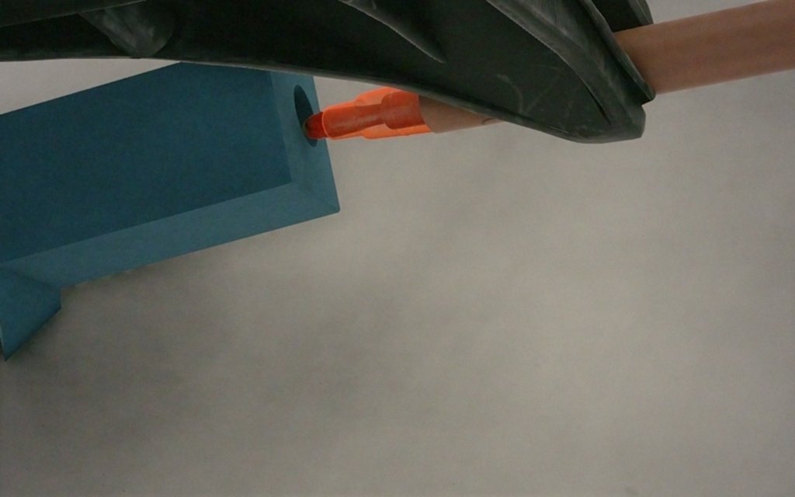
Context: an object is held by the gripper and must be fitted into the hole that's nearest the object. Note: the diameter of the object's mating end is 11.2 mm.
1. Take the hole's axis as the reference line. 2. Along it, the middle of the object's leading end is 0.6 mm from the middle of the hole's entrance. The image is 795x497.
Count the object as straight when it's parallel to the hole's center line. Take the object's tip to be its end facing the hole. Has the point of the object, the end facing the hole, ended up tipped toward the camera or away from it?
Away from it
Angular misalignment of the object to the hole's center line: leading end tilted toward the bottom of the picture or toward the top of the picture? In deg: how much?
up, 4 degrees
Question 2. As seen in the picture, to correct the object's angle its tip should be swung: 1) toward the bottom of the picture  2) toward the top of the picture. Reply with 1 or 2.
1
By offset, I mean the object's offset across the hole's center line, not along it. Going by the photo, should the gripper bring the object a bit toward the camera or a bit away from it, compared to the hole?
A bit away from the camera, 7 mm.
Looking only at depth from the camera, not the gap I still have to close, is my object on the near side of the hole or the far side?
It's on the near side.
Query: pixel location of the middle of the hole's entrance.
[305, 116]
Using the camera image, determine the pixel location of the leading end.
[303, 130]
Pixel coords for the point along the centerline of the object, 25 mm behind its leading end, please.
[424, 106]
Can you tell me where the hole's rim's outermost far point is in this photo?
[313, 114]
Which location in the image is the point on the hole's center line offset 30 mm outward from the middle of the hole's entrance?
[460, 72]
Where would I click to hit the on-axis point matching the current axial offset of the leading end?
[309, 115]
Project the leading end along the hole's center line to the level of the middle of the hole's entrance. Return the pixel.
[299, 130]
